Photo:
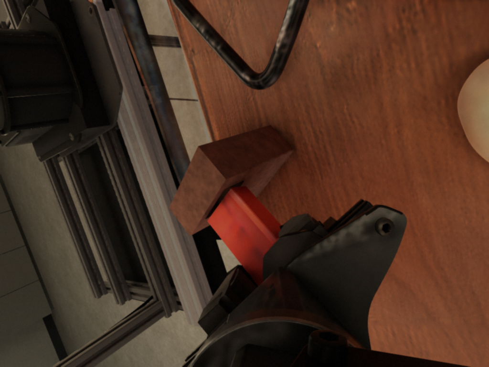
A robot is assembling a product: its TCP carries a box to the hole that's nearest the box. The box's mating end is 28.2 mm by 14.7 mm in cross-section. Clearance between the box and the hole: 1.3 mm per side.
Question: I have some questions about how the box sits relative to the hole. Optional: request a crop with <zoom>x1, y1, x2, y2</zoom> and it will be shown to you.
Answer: <zoom>150, 150, 280, 280</zoom>
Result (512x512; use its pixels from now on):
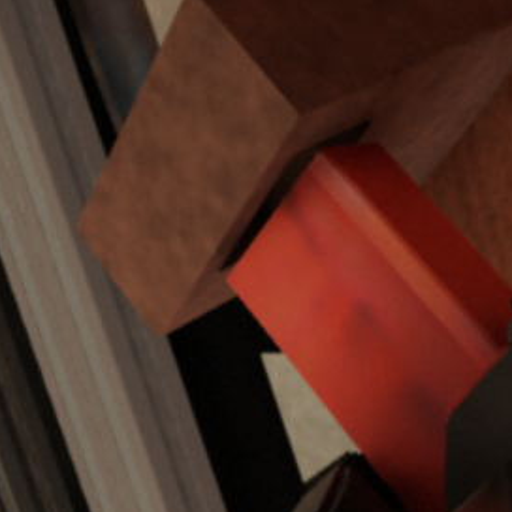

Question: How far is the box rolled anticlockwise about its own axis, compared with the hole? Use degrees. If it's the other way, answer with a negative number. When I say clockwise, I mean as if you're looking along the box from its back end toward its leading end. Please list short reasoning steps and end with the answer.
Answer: Across its leading end, its midline runs from (251, 269) to (350, 141)
Matched to the hole, that would run from (269, 264) to (332, 145)
So it's rolled about 16° clockwise
So: -16

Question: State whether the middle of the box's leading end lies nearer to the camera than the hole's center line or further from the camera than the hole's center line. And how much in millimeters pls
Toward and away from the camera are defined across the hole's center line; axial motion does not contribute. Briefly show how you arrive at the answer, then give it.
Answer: Leading end at (299, 207), hole at (294, 196)
Gap along the axis ≈ 2.6 mm
Pushed straight in, it lands at (289, 194)
Its miss has a component of 4.7 px nearer to the camera
Scale that way ≈ 1.78 px/mm
Offset = 4.7 / 1.78 = 2.6 mm
So: Nearer, 2.6 mm

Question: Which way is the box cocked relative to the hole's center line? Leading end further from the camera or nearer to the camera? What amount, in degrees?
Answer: Further, 8°

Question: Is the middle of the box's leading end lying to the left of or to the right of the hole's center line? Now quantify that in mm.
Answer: Left, 0.4 mm

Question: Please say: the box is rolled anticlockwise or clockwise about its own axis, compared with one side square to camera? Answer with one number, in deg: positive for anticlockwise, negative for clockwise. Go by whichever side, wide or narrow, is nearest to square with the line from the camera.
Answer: 33

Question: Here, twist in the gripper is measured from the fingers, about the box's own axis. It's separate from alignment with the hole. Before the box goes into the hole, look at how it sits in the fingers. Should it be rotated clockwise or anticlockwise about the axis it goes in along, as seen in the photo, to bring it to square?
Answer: It should be rotated clockwise.

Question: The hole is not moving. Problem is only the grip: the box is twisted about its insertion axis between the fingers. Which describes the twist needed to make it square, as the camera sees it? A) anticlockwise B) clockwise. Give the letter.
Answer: B

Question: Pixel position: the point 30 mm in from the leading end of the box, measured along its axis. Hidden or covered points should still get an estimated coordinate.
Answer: (423, 364)

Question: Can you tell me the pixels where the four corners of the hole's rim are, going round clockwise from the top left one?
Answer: (293, 154), (375, 116), (294, 232), (216, 273)

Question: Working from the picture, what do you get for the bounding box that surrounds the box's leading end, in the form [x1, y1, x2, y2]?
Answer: [219, 139, 379, 276]

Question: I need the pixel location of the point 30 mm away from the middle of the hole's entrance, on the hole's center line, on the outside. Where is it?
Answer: (420, 351)

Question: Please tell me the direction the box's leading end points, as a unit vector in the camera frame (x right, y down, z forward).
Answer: [-0.60, -0.70, 0.39]

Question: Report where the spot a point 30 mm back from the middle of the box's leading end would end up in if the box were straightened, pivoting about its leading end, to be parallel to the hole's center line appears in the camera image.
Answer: (429, 365)

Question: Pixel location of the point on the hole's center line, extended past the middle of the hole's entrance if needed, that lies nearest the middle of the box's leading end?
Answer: (304, 209)
